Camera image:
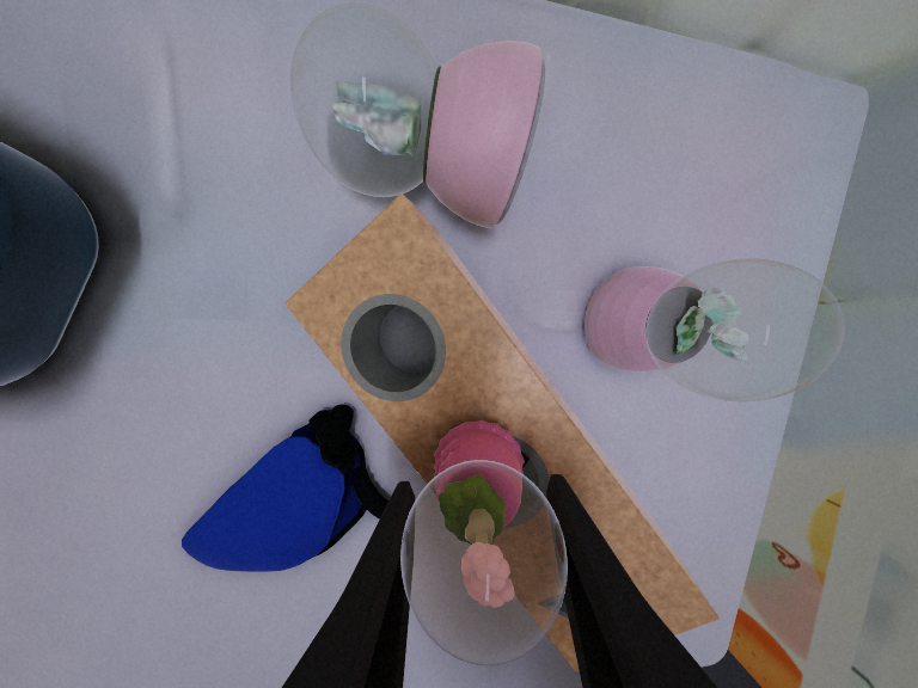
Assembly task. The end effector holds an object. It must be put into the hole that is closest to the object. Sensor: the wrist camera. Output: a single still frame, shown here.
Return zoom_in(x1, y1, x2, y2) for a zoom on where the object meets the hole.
zoom_in(350, 318, 720, 688)
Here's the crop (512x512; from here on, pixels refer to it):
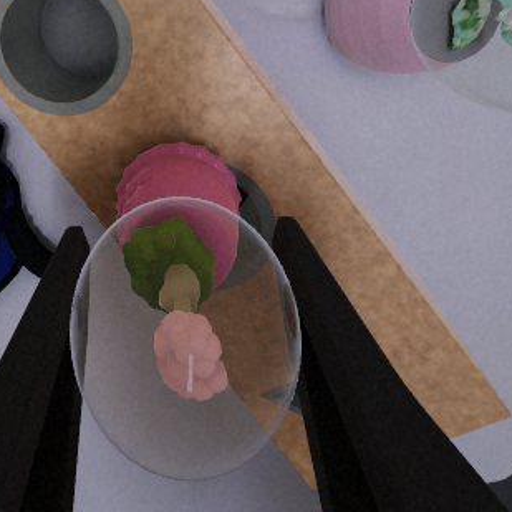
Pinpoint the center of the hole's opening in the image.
(199, 226)
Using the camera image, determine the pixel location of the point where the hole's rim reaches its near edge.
(205, 171)
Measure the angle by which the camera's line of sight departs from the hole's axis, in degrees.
35 degrees
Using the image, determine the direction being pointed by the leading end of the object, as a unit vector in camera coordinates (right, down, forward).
[0.04, -0.17, 0.99]
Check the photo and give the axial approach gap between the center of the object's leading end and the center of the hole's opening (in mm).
4.1 mm
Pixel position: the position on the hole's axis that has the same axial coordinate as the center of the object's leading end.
(199, 234)
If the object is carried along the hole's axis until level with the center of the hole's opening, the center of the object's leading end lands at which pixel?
(179, 189)
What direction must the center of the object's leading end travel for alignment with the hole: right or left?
Right
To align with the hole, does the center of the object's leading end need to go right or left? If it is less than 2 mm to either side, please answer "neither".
Right
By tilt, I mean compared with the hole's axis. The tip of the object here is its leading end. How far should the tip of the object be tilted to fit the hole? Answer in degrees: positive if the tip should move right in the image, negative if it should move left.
+6°
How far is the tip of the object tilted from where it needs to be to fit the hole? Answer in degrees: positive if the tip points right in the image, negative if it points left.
-6°
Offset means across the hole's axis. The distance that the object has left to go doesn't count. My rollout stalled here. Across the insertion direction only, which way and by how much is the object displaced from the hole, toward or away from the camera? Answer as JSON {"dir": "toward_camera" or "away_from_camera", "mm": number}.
{"dir": "toward_camera", "mm": 11.8}
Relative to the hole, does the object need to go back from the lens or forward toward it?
Back from the lens, 11.8 mm.
